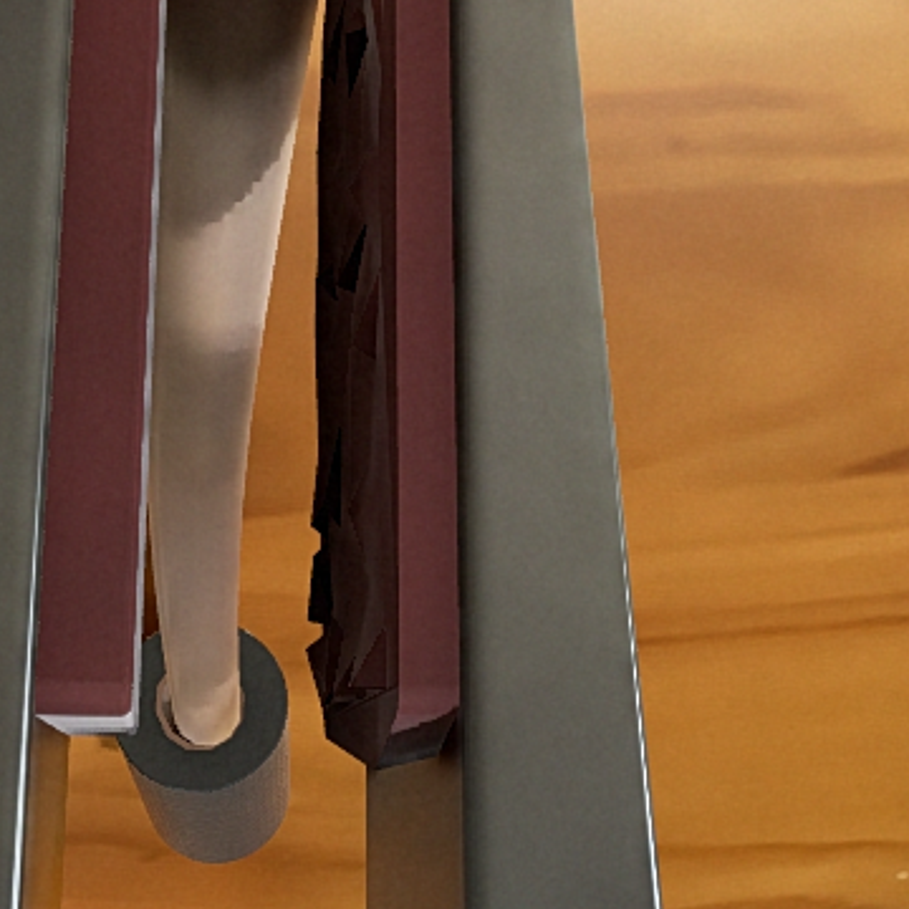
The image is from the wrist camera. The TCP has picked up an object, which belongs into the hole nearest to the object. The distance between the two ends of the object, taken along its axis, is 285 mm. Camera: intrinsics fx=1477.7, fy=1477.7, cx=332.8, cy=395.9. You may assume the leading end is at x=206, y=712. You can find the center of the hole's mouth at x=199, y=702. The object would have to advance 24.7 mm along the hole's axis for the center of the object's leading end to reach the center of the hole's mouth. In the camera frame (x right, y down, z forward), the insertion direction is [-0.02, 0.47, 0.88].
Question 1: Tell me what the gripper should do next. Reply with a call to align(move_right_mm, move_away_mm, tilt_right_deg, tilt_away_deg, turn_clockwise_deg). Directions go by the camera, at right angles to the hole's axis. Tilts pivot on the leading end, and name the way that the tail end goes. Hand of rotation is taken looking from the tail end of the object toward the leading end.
align(-0.7, 8.9, -2, 2, 0)
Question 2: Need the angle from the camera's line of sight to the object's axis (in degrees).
15°
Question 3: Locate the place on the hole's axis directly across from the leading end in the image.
x=188, y=649
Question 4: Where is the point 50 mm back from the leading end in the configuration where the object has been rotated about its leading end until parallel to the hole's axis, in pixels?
x=179, y=572
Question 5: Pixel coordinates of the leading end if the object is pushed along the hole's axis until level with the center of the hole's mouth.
x=216, y=760
